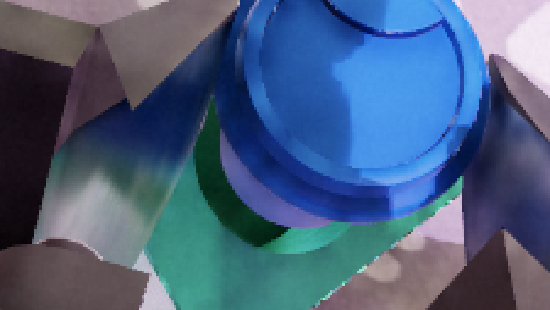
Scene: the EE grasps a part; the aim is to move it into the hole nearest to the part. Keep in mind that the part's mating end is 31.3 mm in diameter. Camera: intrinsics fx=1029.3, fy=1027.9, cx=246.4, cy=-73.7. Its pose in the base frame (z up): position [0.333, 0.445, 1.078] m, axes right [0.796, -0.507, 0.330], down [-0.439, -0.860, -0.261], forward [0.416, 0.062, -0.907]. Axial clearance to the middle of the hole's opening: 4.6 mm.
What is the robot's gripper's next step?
Tilt the part's tail end 12.0° down in the image and 8.5° farther from the camera, pivoting on its leading end. Then guide it straight in.

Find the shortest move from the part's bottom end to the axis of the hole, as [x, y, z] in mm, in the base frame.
[0.1, 0.0, 0.0]

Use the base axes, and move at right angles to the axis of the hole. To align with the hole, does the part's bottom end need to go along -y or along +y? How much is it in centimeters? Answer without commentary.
0.00 cm

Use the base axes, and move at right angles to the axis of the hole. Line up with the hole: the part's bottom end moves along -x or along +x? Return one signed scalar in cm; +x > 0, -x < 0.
0.01

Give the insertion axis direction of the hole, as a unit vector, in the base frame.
[0.00, 0.00, -1.00]

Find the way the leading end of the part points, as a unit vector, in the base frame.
[0.05, -0.25, -0.97]

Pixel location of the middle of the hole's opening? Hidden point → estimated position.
[288, 149]

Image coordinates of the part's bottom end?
[297, 148]

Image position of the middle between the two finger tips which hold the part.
[353, 46]

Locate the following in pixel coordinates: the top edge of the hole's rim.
[271, 51]

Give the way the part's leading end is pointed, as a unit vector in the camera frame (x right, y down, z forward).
[-0.15, 0.44, 0.88]

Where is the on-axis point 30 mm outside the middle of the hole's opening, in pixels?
[363, 136]

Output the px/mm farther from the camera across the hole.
5.3

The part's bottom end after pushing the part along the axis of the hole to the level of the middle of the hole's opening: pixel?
[288, 150]
